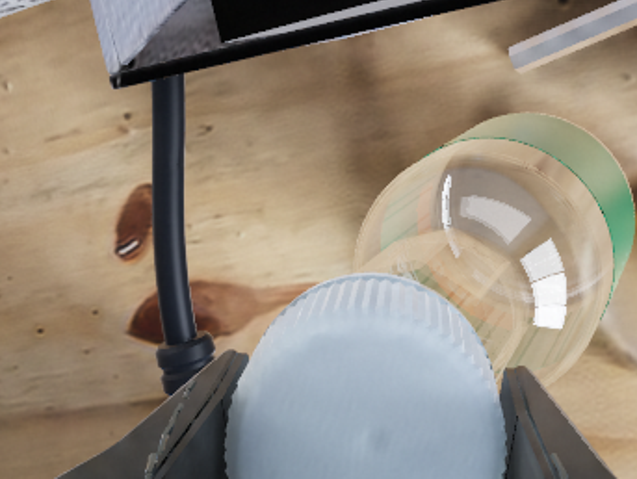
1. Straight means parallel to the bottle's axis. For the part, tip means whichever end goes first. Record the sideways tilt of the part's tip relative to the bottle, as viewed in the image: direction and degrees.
Left, 16°

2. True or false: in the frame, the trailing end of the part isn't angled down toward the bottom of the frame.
True
